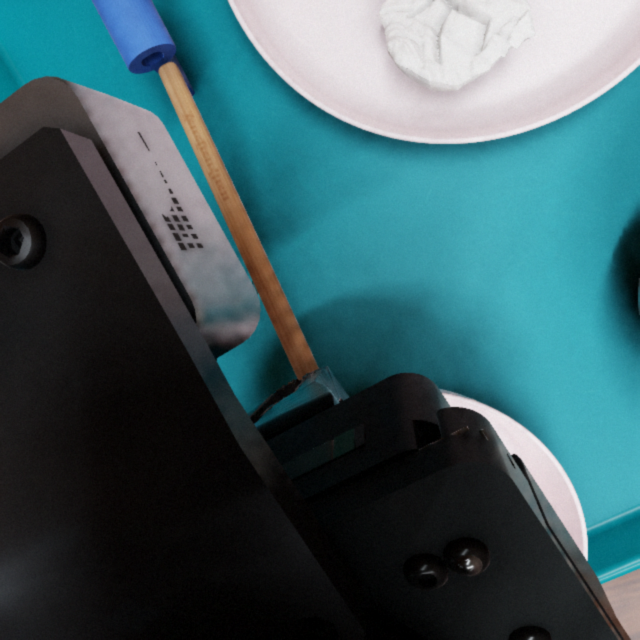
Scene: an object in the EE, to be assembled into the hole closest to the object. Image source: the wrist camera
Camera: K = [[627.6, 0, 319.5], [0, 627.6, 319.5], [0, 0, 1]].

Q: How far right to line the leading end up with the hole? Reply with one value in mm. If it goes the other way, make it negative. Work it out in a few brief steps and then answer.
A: Leading end at (167, 68), hole at (152, 59)
Gap along the axis ≈ 3.4 mm
Pushed straight in, it lands at (162, 59)
Its miss has a component of 8.8 px right
Scale that way ≈ 2.9 px/mm
Offset = 8.8 / 2.9 = 3.0 mm
Answer: -3.0
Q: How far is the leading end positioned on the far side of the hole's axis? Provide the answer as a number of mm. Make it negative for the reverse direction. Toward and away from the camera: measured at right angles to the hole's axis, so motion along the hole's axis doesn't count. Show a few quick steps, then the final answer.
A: Leading end at (167, 68), hole at (152, 59)
Gap along the axis ≈ 3.4 mm
Pushed straight in, it lands at (162, 59)
Its miss has a component of 4.9 px away from the camera
Scale that way ≈ 1.2 px/mm
Offset = 4.9 / 1.2 = 4.1 mm
Answer: +4.1
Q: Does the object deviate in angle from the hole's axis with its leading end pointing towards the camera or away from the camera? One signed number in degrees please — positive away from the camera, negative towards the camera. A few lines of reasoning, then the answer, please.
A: If it were straight, the object would be seen about 69° from end-on
It's seen about 51° from end-on
Its rear end leans 69 - 51 = 18° towards the camera, so its leading end points away from the camera
Answer: +18
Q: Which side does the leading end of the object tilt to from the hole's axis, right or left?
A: Right
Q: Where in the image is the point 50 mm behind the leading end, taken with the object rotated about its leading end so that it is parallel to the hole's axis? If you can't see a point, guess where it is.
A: (235, 197)
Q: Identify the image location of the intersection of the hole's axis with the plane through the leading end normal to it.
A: (157, 68)
